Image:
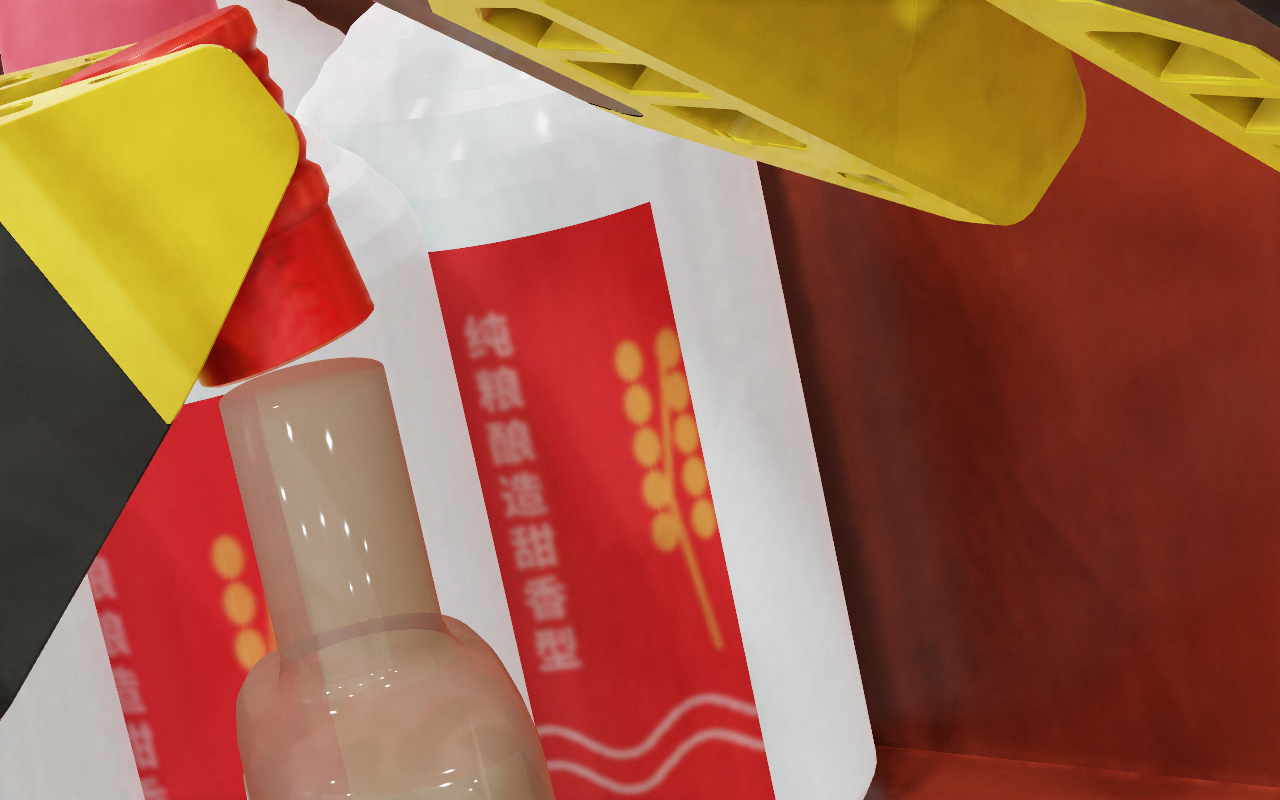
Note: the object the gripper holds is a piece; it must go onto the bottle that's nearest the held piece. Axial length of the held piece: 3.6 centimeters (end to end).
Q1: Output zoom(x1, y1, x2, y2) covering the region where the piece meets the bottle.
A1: zoom(0, 0, 620, 620)
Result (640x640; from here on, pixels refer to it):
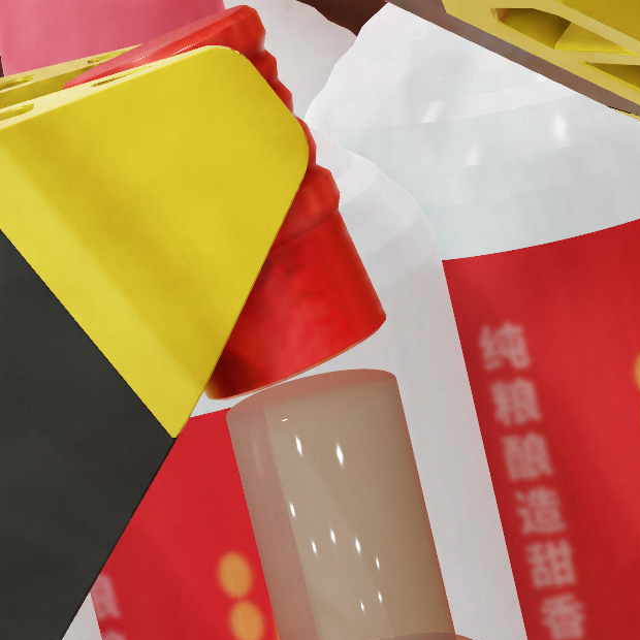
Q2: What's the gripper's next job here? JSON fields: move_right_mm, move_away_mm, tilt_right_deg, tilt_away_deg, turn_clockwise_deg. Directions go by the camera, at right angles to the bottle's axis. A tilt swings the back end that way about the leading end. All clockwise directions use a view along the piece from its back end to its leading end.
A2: {"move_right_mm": 0.4, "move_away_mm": -2.2, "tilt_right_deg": 11, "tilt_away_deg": -7, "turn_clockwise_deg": 0}
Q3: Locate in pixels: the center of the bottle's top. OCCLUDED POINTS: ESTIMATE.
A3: (311, 398)
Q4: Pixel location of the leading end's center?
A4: (299, 361)
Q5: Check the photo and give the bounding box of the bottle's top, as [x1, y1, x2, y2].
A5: [226, 368, 396, 428]
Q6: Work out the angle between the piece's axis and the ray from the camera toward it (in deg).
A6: 82.2°
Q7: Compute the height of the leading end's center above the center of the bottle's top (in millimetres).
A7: 3.6 mm
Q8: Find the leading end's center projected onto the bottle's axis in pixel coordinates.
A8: (303, 365)
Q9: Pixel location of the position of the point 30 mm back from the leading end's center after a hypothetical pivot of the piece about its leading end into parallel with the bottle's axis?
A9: (234, 88)
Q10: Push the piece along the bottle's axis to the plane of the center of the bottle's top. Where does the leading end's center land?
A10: (306, 393)
